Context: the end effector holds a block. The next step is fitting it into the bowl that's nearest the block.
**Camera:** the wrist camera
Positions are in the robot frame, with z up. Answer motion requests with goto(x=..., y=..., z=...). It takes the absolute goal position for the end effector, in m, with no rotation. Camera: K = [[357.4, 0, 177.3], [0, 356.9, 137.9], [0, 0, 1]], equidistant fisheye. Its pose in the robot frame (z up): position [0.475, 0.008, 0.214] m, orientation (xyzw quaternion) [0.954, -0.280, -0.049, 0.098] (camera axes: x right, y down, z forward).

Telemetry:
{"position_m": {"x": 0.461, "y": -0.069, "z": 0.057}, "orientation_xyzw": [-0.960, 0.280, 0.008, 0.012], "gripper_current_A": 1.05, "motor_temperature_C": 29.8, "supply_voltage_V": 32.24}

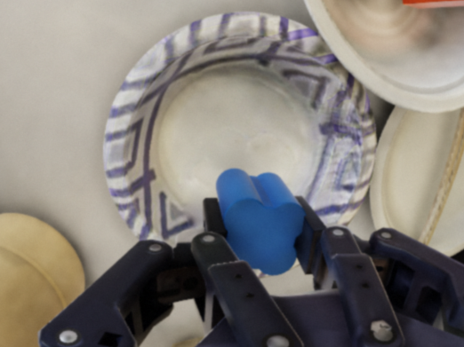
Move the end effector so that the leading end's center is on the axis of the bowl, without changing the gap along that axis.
goto(x=0.473, y=-0.051, z=0.057)

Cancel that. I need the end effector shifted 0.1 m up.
goto(x=0.461, y=-0.069, z=0.157)
